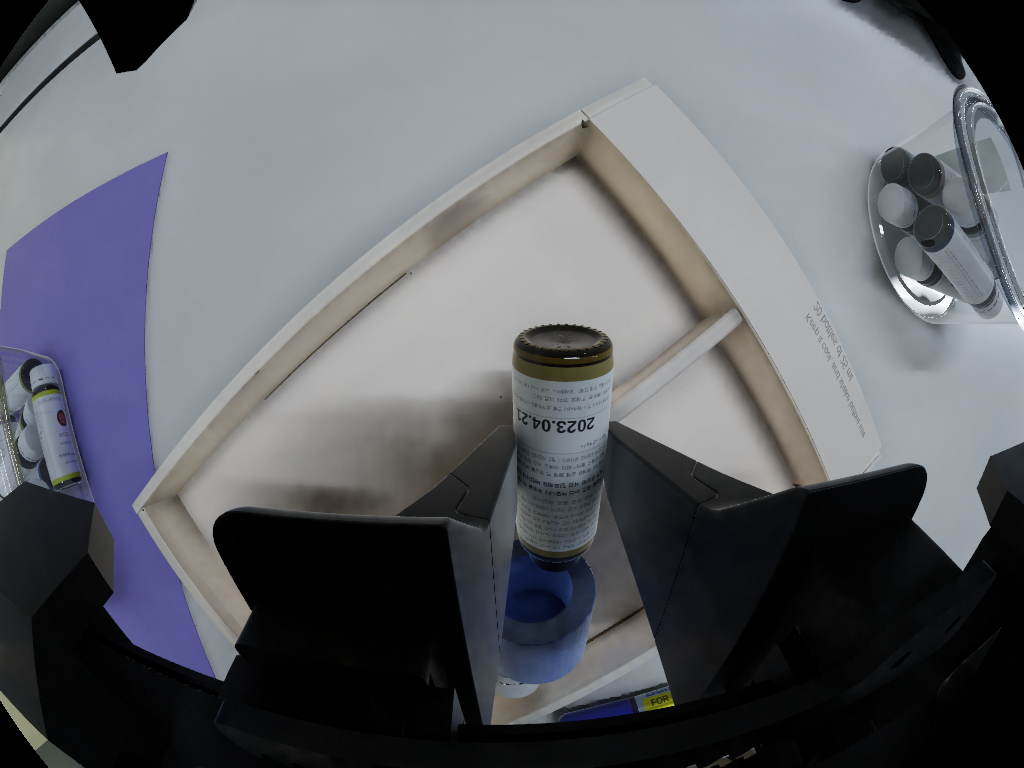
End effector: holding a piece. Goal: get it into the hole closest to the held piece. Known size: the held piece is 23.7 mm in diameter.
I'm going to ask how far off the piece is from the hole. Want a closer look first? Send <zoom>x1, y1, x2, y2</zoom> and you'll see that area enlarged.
<zoom>410, 350, 810, 750</zoom>
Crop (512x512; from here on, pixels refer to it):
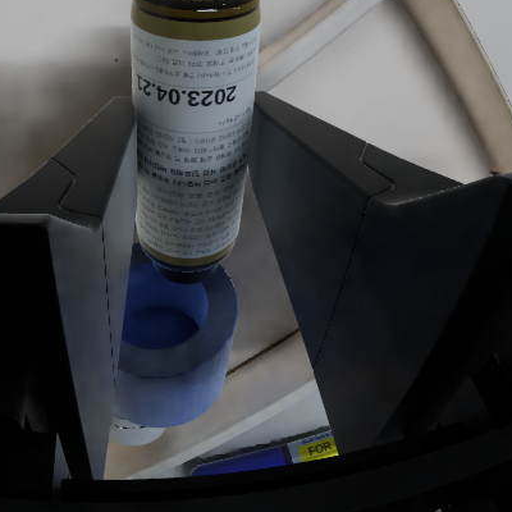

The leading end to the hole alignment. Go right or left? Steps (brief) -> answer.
Leading end at (185, 259), hole at (155, 303)
Gap along the axis ≈ 3.3 mm
Pushed straight in, it lands at (185, 266)
Its miss has a component of 30.7 px right
Scale that way ≈ 4.12 px/mm
Offset = 30.7 / 4.12 = 7.5 mm
=> Left

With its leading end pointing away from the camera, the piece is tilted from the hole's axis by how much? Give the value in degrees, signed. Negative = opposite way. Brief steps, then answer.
If it were straight, the piece would be seen about 33° from end-on
It's seen about 42° from end-on
Its back end leans 42 - 33 = 9° away from the camera, so its leading end points towards the camera
=> -9

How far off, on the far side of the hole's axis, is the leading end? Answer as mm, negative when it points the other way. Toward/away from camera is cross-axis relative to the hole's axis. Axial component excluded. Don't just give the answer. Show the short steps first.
Leading end at (185, 259), hole at (155, 303)
Gap along the axis ≈ 3.3 mm
Pushed straight in, it lands at (185, 266)
Its miss has a component of 36.0 px away from the camera
Scale that way ≈ 3.42 px/mm
Offset = 36.0 / 3.42 = 10.5 mm
=> 10.5

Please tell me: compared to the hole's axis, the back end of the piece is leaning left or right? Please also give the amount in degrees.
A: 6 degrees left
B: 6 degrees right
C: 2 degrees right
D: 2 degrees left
C
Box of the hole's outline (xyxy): [104, 262, 207, 349]
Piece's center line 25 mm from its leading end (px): (189, 182)
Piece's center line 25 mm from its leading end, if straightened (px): (186, 194)
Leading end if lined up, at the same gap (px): (155, 297)
